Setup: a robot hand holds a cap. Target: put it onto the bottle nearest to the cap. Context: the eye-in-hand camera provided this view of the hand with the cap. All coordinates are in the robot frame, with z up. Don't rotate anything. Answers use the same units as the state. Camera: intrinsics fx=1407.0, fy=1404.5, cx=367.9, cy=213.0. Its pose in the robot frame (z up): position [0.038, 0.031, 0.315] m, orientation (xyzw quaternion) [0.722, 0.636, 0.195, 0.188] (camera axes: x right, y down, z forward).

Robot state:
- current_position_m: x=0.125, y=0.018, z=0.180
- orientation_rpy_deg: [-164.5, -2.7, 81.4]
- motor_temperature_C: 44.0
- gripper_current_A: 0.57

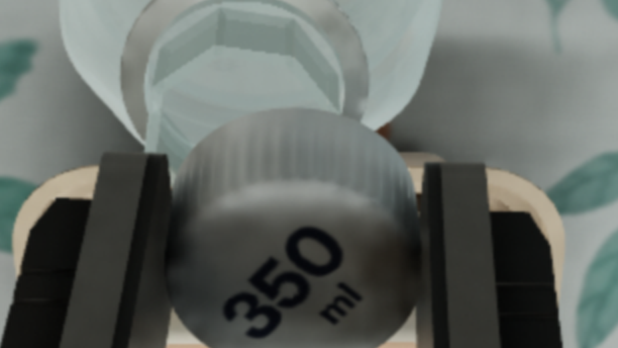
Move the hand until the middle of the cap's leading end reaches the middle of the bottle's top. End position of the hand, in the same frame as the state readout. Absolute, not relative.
x=0.117, y=0.013, z=0.175
